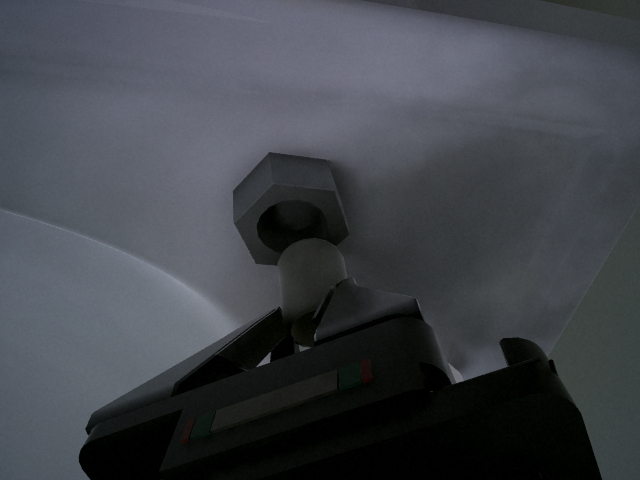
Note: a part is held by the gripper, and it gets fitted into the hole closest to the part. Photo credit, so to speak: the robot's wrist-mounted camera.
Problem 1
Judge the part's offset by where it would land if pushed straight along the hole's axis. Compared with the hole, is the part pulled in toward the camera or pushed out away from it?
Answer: Pushed out
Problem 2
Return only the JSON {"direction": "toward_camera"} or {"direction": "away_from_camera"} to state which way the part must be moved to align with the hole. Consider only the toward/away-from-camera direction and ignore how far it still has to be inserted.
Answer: {"direction": "toward_camera"}
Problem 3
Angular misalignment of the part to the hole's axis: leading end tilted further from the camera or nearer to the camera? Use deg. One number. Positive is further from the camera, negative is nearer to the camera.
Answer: -1
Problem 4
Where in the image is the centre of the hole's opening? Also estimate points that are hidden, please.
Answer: (293, 229)
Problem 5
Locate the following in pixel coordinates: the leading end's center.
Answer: (311, 261)
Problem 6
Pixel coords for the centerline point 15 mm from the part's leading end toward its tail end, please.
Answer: (316, 291)
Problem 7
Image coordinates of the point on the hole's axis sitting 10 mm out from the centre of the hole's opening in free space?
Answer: (296, 248)
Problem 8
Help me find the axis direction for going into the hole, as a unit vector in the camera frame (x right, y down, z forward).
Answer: [-0.13, -0.64, 0.75]
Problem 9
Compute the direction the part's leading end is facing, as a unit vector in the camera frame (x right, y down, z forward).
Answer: [-0.13, -0.65, 0.74]
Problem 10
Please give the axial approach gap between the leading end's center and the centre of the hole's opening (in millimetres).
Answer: 2.9 mm
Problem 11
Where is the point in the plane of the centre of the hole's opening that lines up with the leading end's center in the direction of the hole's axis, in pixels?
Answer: (310, 255)
